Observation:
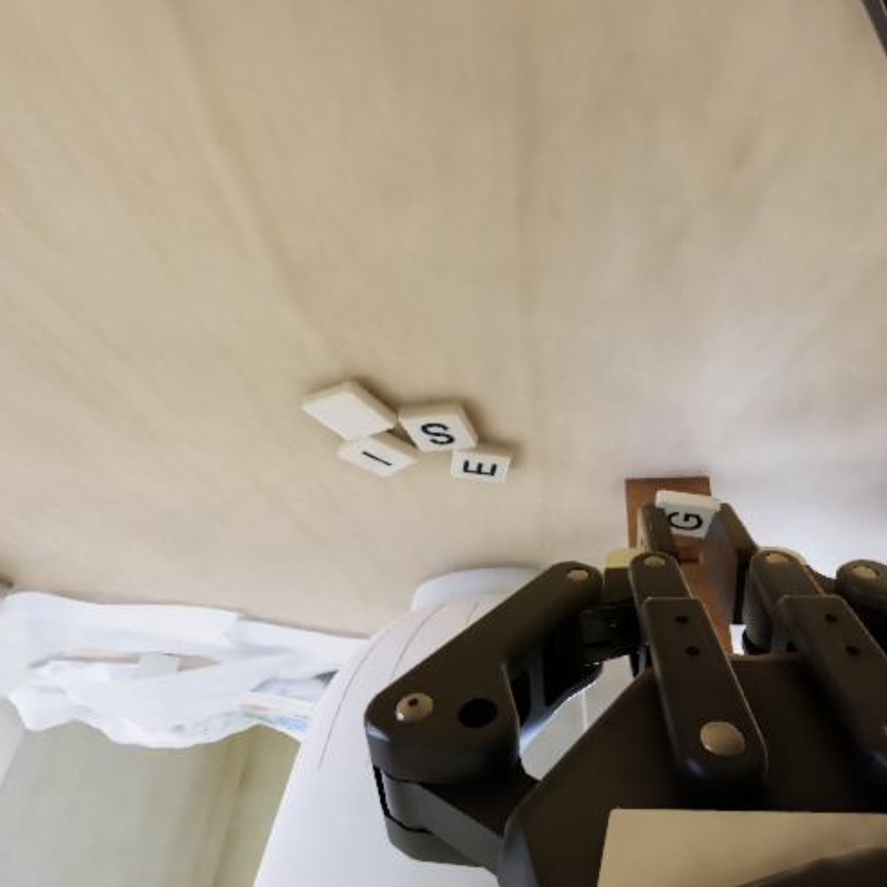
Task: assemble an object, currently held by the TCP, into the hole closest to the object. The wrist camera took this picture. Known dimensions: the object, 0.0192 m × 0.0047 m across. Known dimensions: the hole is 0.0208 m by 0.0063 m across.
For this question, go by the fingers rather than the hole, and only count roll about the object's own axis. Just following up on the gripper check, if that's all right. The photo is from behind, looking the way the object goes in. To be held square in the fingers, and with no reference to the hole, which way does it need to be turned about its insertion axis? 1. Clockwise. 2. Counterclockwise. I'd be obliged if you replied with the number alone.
2
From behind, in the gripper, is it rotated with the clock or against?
with
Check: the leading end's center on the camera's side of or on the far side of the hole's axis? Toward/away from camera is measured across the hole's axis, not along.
Far side
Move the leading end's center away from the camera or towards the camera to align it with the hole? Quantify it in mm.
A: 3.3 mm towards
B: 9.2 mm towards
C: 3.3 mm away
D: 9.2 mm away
A
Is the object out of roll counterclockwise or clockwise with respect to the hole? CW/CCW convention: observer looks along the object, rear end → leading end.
Clockwise
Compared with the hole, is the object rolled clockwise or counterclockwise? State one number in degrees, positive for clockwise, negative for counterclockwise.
11.3
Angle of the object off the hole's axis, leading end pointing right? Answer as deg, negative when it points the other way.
1.2
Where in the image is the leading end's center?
[681, 529]
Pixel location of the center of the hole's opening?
[675, 555]
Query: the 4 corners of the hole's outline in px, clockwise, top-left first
[645, 547], [703, 546], [705, 563], [646, 564]
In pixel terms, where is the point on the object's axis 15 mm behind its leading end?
[687, 506]
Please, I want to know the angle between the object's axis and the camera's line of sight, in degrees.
29.9°
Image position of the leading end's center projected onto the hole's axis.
[679, 538]
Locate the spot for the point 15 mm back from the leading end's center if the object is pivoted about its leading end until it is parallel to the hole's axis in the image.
[687, 509]
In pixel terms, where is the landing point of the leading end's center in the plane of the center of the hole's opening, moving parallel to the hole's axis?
[677, 546]
